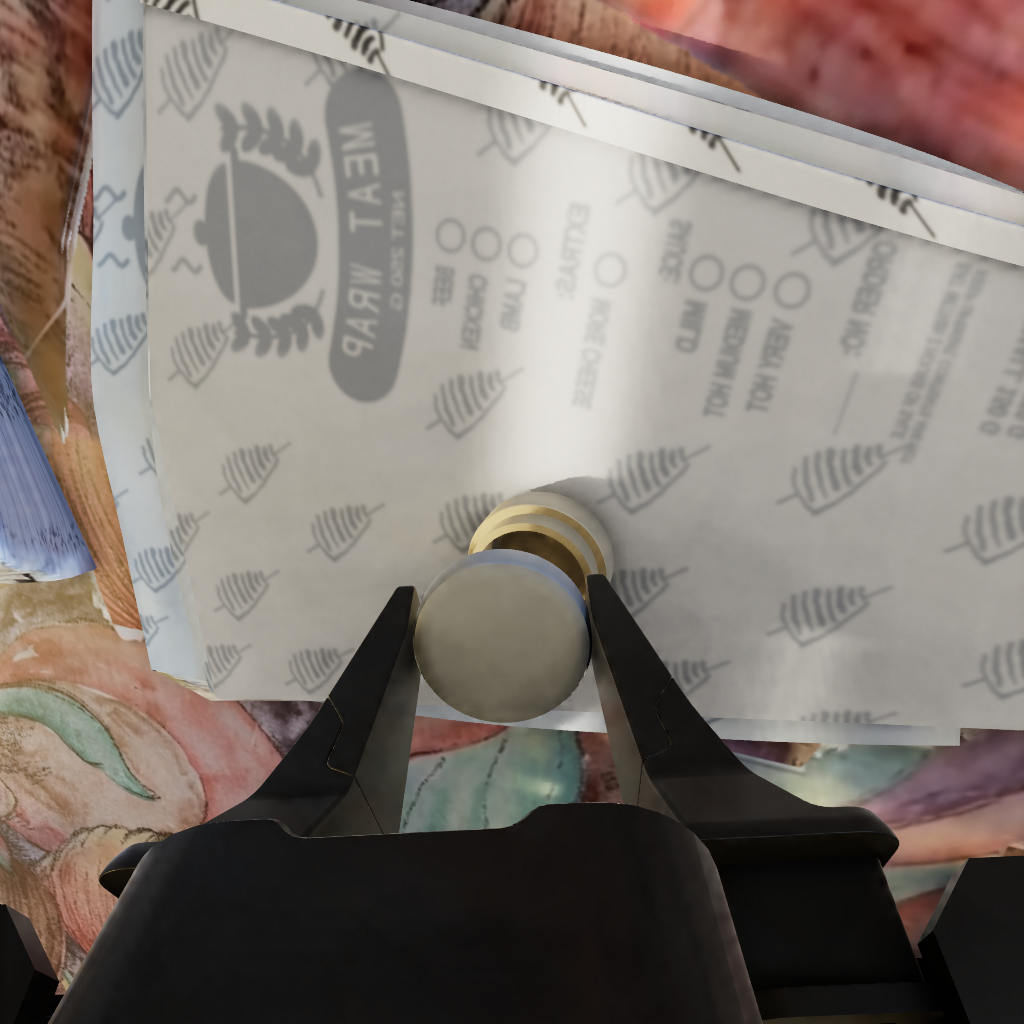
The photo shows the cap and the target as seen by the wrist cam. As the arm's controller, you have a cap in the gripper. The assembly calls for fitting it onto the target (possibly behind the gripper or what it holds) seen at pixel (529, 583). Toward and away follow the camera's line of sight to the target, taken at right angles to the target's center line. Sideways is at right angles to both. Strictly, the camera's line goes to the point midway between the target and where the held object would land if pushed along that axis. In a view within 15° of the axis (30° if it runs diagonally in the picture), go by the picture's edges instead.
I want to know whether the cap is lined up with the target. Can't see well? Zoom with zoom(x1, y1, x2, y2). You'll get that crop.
zoom(380, 450, 670, 740)
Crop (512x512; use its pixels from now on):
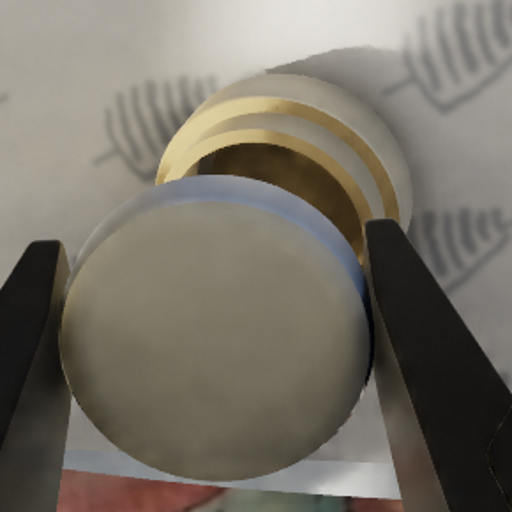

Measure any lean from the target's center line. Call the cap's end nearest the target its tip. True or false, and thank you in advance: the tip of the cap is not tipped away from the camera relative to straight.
False

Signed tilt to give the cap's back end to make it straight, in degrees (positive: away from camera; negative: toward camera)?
+10°

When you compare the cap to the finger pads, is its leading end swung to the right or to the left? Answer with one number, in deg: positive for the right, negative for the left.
2

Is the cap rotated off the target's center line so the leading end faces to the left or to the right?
Left

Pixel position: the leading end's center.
(218, 317)

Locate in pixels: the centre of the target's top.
(263, 236)

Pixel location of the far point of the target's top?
(216, 320)

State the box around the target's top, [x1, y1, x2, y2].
[155, 128, 377, 337]

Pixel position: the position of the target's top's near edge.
(315, 145)

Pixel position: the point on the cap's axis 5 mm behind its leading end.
(216, 334)

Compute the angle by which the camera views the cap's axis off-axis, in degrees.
26

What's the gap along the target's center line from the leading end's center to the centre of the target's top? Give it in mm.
24.5 mm

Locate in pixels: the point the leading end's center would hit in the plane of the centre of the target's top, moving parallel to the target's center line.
(265, 233)

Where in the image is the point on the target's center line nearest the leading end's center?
(216, 319)

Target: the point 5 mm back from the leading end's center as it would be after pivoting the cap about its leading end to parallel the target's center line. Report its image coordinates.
(207, 336)
